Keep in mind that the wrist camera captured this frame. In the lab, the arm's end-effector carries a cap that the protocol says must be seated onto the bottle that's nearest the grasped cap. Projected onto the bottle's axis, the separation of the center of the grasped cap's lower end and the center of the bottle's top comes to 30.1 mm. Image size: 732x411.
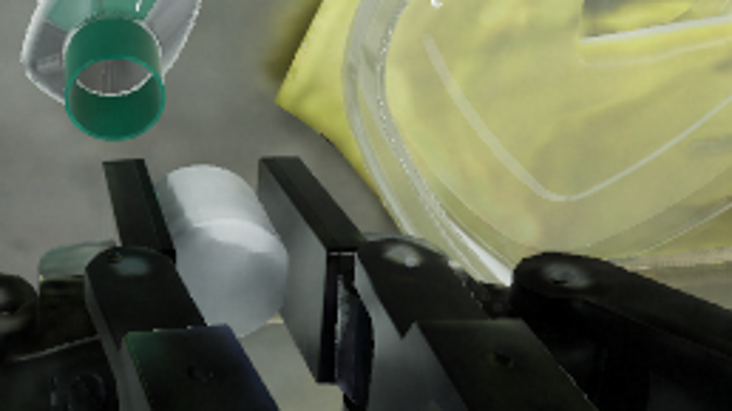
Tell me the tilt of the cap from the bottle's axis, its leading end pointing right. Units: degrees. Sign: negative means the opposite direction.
-6

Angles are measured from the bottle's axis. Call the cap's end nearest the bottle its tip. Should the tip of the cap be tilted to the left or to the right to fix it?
The tip should be tilted to the right.

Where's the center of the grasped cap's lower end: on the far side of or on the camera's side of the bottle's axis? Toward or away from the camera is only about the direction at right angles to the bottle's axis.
Far side

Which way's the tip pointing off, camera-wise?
Away from the camera.
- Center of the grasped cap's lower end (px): (196,224)
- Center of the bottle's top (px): (114,99)
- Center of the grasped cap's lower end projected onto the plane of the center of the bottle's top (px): (180,129)
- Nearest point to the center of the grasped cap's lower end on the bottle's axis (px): (121,190)
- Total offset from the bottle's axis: 15.1 mm
